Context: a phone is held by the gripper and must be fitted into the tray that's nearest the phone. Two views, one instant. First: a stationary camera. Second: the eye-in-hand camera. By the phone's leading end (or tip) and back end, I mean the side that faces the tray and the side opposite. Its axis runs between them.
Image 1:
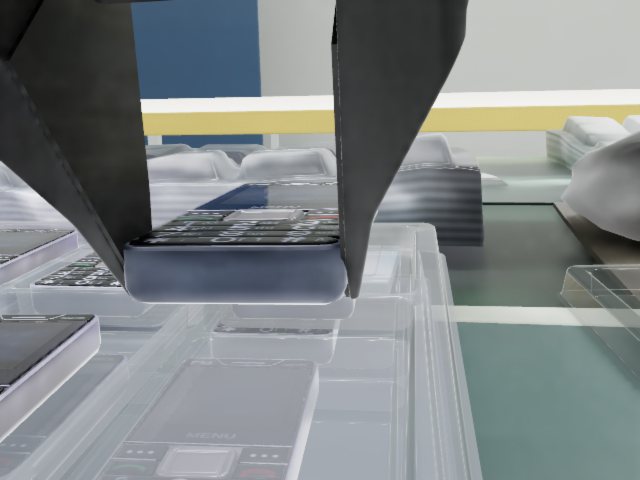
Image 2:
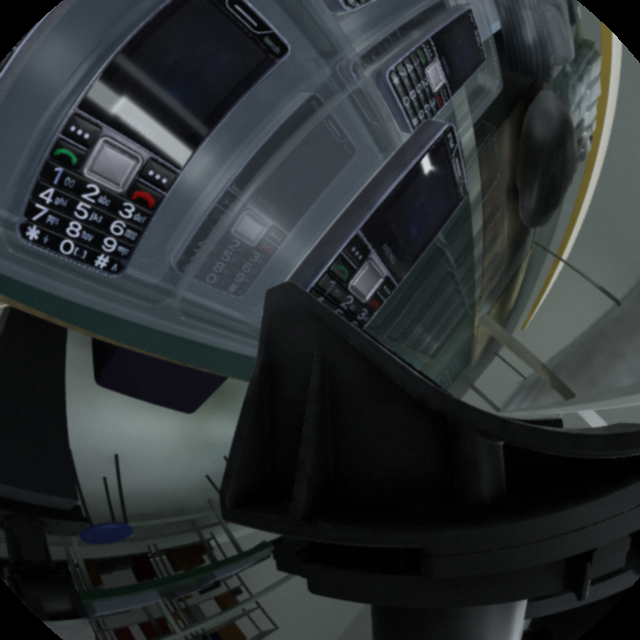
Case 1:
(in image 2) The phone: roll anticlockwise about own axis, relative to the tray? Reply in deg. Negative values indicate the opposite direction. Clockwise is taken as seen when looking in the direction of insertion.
-0.9
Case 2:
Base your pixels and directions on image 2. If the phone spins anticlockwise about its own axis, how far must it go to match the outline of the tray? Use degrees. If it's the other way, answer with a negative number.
0.9
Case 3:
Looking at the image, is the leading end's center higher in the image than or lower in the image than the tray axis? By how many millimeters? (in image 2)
higher, 12.4 mm
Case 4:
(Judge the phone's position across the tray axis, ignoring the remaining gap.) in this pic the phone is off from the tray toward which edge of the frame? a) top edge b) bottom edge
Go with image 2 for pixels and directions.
a
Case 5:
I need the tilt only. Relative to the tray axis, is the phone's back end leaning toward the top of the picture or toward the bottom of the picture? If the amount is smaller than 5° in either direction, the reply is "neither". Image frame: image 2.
neither
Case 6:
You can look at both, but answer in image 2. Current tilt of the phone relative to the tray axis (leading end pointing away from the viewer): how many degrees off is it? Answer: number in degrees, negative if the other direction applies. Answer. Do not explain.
0.4
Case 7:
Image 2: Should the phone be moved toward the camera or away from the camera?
toward the camera
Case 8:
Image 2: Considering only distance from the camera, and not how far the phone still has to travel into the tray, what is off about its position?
It is too far from the camera
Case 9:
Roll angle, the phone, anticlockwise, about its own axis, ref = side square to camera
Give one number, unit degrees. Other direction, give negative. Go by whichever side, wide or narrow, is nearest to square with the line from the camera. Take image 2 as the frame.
-17.6
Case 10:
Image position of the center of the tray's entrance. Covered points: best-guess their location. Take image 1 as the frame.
(274, 365)
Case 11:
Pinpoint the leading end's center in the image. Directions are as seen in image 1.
(280, 253)
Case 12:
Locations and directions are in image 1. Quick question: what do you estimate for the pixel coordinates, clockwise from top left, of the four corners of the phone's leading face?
(125, 306), (246, 221), (376, 220), (340, 308)
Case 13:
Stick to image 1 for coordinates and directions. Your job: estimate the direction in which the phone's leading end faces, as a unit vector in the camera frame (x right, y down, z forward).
[0.03, 0.98, 0.19]
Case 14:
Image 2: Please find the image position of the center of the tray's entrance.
(314, 229)
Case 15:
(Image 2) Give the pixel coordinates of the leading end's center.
(371, 233)
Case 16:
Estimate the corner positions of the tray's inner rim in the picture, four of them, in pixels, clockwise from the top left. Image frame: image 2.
(364, 81), (414, 184), (279, 348), (171, 311)
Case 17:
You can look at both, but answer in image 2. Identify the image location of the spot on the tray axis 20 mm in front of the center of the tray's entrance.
(338, 245)
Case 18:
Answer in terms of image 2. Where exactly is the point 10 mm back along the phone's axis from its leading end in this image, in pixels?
(387, 242)
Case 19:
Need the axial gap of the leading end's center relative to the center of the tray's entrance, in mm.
30.3 mm
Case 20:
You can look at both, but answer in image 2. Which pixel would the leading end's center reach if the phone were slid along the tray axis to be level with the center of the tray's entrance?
(330, 211)
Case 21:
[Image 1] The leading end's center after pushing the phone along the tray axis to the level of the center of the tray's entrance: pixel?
(283, 349)
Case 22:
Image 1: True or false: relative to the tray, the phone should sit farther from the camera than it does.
False
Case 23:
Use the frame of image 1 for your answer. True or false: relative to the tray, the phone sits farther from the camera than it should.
True
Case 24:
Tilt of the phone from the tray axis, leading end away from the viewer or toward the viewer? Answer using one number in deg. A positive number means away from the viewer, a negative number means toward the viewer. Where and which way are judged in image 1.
-1.1
